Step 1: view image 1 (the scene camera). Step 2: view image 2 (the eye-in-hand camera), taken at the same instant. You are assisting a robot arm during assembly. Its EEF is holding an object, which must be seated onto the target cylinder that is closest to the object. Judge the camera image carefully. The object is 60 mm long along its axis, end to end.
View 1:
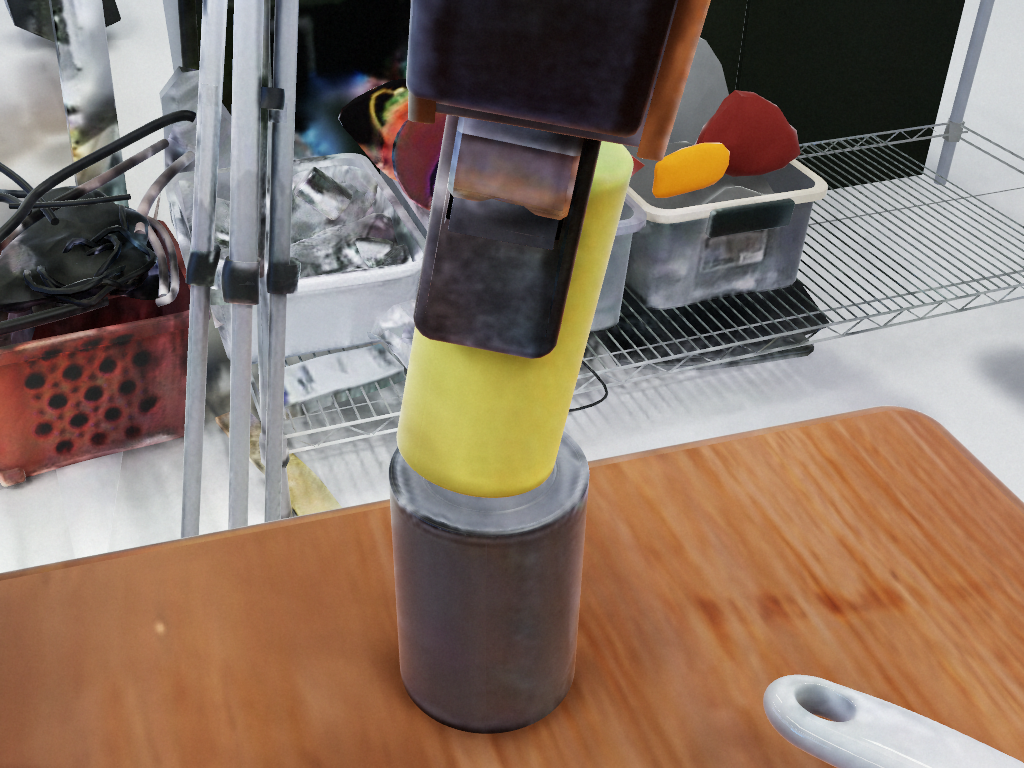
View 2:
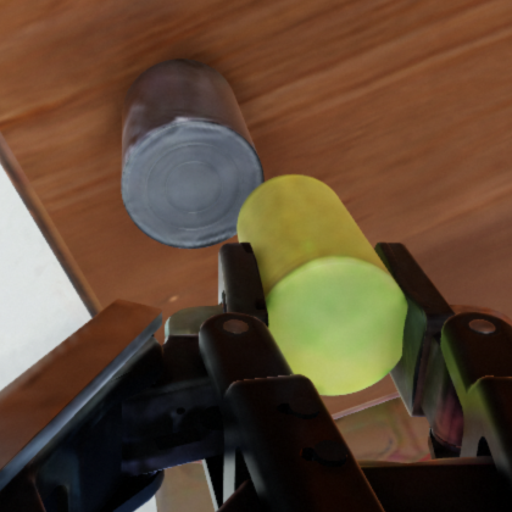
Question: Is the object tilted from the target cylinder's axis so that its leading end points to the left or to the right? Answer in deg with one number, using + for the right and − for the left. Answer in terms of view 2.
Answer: 1
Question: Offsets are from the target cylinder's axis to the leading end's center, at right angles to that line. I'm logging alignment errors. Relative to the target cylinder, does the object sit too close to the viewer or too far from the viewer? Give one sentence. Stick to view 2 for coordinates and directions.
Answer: It sits too far from the viewer.
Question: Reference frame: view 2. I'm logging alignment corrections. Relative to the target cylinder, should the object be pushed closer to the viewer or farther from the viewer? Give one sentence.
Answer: It should be pushed closer to the viewer.
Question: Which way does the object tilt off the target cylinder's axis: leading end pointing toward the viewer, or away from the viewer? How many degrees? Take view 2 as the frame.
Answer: 10 deg away
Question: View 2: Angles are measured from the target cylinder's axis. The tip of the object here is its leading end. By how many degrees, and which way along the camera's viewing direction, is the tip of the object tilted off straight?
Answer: 10° away from the camera
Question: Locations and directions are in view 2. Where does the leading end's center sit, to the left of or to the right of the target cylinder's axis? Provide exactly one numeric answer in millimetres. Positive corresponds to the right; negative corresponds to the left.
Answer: 23.7
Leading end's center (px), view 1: [475, 449]
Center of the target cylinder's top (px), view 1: [489, 467]
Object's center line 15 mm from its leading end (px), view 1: [490, 381]
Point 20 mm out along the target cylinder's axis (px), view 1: [489, 390]
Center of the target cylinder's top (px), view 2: [193, 188]
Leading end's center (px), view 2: [291, 225]
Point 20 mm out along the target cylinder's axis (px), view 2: [199, 220]
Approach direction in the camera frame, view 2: [-0.06, -0.45, 0.89]
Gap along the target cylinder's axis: 24.1 mm
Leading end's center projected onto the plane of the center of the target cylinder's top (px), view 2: [275, 186]
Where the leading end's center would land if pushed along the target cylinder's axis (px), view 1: [475, 545]
